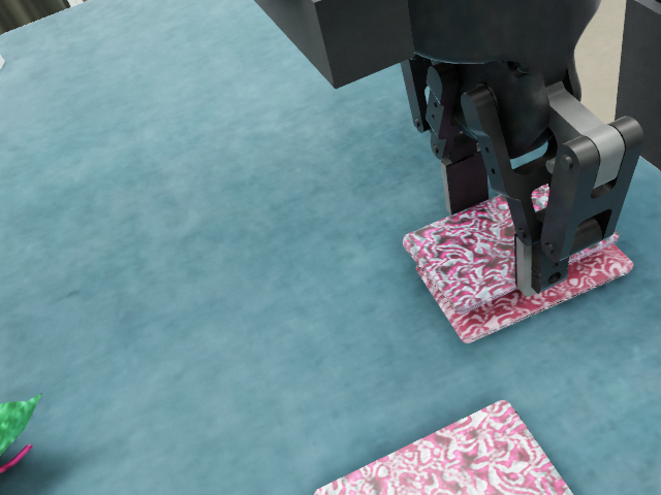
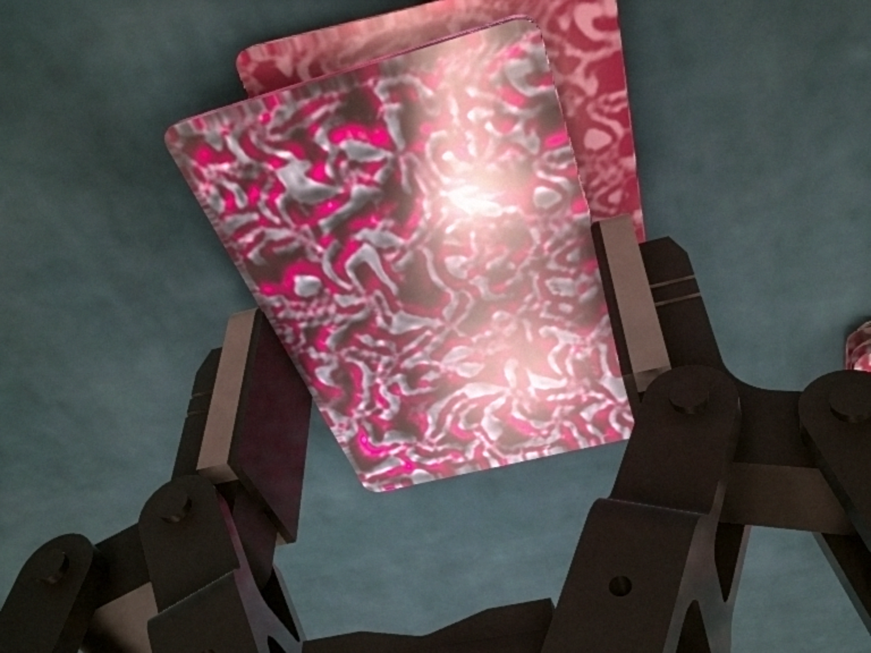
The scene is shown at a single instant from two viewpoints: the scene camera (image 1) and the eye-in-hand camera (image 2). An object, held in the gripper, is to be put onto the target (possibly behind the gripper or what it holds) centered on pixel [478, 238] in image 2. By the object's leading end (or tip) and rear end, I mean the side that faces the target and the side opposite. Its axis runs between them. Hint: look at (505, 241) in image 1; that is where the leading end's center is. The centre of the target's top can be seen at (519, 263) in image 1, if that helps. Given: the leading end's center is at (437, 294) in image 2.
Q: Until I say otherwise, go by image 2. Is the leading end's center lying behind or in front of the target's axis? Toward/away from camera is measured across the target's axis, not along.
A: Behind
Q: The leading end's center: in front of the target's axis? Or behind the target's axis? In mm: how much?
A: Behind, 4 mm
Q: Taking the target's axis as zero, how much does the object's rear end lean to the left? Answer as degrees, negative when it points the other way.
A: 1
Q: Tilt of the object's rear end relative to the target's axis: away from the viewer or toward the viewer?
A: Toward
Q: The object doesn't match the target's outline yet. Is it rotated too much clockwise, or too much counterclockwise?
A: It's rotated too much counterclockwise.
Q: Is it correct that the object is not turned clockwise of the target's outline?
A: Yes
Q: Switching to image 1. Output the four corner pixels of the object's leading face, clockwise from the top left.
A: (400, 242), (545, 179), (620, 240), (458, 316)
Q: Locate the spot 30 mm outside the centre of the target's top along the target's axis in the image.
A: (518, 221)
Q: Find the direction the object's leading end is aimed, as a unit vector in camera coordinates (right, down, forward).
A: [0.18, 0.70, 0.69]
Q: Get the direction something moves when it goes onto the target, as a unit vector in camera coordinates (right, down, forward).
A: [0.23, 0.68, 0.69]
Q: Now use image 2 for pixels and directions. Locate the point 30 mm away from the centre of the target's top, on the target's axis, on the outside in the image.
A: (489, 359)
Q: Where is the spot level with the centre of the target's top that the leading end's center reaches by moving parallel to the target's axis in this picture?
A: (436, 258)
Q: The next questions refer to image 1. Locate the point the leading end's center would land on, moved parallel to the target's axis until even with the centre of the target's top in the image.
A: (506, 254)
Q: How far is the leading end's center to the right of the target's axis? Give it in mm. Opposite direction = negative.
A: -6
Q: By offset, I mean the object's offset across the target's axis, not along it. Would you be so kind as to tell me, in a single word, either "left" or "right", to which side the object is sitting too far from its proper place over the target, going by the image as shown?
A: left
